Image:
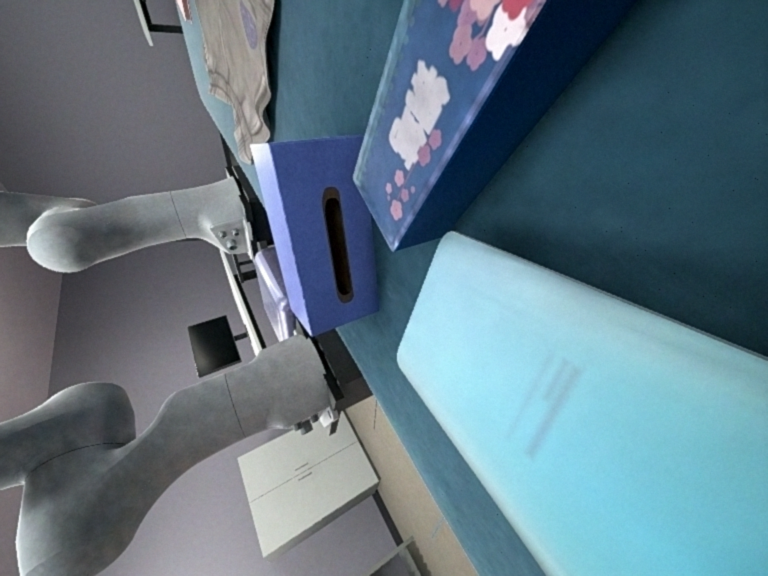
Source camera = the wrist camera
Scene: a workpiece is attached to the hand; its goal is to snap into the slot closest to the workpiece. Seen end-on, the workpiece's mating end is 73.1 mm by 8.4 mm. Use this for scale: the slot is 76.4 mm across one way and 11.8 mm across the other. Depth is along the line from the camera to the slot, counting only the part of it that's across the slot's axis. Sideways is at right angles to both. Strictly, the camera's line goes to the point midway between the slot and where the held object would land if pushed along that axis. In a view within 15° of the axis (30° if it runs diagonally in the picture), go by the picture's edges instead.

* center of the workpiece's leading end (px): (420, 299)
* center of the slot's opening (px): (338, 250)
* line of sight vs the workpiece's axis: 38.8 deg
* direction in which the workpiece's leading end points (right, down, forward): [-0.38, -0.37, 0.84]
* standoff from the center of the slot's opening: 10.16 cm
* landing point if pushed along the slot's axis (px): (337, 249)
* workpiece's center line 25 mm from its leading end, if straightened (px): (456, 320)
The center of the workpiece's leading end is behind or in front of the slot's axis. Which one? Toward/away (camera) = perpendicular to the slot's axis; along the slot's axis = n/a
in front
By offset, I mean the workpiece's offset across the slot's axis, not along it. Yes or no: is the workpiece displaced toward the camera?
Yes
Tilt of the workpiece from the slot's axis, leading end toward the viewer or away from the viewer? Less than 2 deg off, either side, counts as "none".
away
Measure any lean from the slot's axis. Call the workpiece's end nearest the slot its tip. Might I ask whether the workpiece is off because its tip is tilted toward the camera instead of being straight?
No
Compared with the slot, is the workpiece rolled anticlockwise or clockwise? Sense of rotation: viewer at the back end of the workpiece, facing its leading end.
clockwise
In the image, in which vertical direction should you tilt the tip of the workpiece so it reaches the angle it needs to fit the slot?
Down
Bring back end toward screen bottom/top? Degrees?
Toward screen top, 5.6°
